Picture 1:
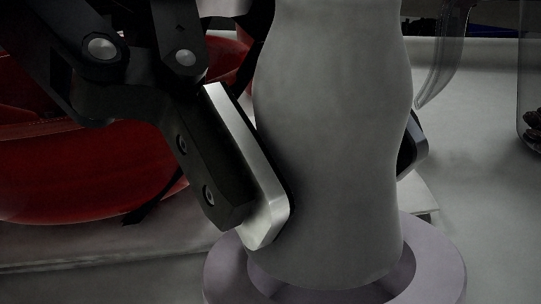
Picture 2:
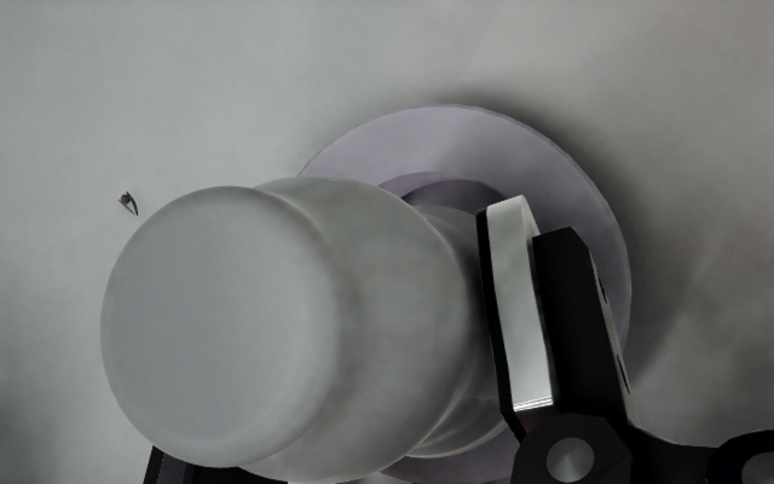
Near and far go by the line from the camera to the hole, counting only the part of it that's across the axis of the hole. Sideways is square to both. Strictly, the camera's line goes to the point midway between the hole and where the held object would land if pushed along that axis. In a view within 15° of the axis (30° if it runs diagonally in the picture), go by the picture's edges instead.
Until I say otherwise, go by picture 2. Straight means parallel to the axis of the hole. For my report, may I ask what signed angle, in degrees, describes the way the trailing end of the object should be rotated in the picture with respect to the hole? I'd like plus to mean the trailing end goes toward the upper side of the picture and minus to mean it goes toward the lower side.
-7.5°
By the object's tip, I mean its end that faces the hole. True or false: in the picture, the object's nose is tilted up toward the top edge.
False
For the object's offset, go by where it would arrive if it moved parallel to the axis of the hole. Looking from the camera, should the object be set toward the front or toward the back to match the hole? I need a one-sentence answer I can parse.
It should be set toward the front.
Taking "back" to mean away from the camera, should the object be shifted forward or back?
forward
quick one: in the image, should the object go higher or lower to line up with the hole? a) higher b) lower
a
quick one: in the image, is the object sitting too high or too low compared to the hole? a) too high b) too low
b
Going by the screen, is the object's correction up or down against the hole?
The correction is up on the screen.
